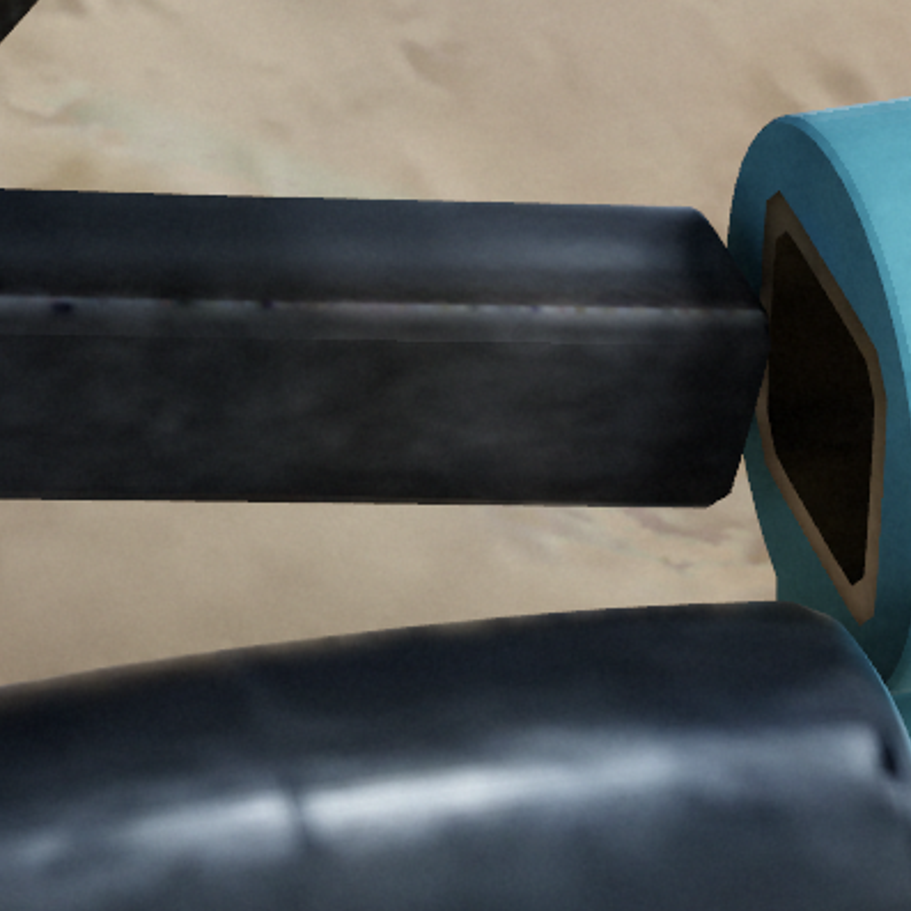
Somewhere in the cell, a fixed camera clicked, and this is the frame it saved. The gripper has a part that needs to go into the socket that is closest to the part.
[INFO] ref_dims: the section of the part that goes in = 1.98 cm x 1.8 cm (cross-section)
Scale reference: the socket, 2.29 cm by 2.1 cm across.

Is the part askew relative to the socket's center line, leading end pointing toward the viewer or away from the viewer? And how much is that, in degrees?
away, 7°
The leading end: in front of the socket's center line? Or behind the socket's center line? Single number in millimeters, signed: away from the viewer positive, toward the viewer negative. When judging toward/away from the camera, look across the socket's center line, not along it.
12
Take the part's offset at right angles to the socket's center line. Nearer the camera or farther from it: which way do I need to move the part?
Nearer the camera.
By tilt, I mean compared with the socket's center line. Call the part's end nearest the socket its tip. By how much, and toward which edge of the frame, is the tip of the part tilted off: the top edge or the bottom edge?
9° toward the bottom edge
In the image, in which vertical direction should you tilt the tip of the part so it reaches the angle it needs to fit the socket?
Up
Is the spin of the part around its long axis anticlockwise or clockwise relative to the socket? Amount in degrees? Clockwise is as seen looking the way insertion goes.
anticlockwise, 1°
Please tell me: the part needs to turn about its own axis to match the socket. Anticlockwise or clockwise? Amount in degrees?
clockwise, 1°
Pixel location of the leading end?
(716, 357)
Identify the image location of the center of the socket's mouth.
(819, 408)
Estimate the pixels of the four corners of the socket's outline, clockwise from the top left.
(776, 211), (877, 378), (862, 606), (763, 437)
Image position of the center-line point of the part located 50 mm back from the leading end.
(102, 348)
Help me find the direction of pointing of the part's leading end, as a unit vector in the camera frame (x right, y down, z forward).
[0.91, 0.00, 0.40]
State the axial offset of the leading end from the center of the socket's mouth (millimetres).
4 mm
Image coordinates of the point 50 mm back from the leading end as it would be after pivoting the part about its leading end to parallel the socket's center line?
(88, 456)
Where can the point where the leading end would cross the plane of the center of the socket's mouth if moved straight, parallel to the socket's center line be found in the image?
(762, 350)
